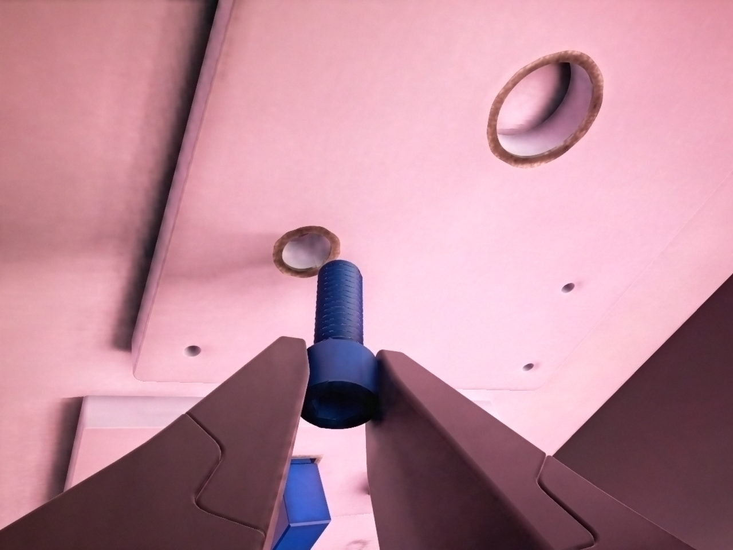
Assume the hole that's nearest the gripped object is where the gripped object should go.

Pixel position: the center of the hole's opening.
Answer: (306, 252)
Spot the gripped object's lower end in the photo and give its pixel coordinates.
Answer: (340, 276)
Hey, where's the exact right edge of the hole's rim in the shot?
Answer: (330, 244)
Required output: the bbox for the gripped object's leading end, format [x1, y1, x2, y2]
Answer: [317, 259, 362, 292]
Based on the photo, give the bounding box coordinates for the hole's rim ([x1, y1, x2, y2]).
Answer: [282, 233, 331, 271]
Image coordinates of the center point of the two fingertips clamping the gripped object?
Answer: (343, 362)
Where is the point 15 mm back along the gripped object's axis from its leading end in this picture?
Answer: (338, 339)
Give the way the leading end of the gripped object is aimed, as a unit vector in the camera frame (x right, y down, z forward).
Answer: [-0.02, -0.69, 0.73]
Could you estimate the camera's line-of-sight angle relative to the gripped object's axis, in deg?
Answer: 43.4
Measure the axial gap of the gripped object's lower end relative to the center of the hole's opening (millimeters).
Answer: 7
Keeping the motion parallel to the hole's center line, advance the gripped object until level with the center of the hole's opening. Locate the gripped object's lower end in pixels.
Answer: (330, 249)
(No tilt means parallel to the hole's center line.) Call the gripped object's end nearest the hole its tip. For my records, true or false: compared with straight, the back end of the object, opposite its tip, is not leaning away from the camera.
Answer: True
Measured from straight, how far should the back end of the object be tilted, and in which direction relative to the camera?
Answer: 5.0°, away from the camera
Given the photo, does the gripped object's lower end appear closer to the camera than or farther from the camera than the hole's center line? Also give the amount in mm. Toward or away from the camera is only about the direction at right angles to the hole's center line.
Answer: 1 mm farther
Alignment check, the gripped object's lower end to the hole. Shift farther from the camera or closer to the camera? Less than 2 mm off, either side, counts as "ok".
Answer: ok
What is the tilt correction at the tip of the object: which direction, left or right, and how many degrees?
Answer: Left, 15.0°
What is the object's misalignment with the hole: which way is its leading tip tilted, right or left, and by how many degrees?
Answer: Right, 15.0 degrees
